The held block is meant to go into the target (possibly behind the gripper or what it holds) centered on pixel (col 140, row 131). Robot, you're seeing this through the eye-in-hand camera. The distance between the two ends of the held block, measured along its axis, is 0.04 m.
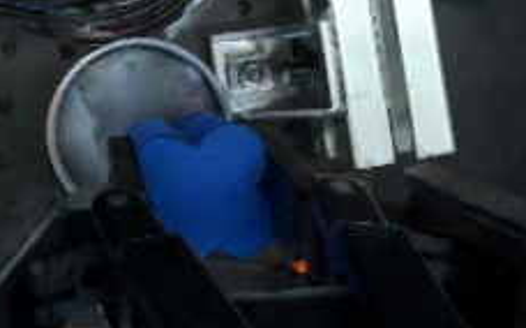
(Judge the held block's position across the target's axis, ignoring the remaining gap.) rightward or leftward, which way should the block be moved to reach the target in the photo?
leftward
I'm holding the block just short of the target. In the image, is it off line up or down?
down
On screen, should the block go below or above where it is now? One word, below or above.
above
